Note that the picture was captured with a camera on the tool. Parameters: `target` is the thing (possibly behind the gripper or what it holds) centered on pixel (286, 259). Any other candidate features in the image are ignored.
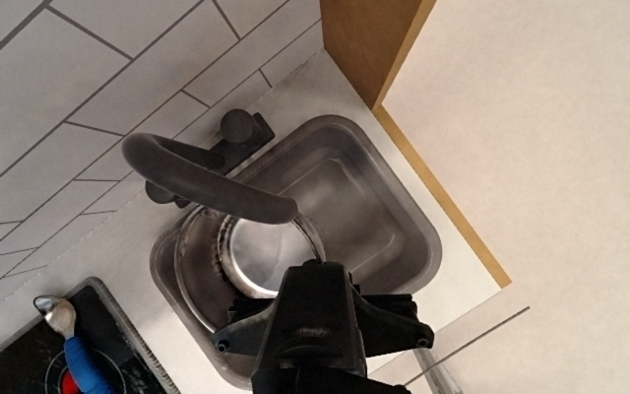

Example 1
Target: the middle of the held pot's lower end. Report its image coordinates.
(272, 251)

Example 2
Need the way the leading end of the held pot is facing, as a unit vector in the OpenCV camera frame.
[0.24, -0.21, 0.95]

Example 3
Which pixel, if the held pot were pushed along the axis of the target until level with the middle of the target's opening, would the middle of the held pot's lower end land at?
(275, 248)

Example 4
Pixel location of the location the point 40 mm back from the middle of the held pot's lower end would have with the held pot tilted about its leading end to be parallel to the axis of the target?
(257, 265)

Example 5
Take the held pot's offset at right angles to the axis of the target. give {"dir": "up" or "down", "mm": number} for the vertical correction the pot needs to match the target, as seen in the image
{"dir": "down", "mm": 10}

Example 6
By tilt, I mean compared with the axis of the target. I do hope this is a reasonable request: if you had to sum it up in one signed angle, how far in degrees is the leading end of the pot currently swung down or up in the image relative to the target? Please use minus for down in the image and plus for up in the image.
+10°

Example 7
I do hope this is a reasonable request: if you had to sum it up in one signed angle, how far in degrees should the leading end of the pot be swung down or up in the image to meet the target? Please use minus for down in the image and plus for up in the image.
-10°

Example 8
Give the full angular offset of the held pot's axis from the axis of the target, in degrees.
13°
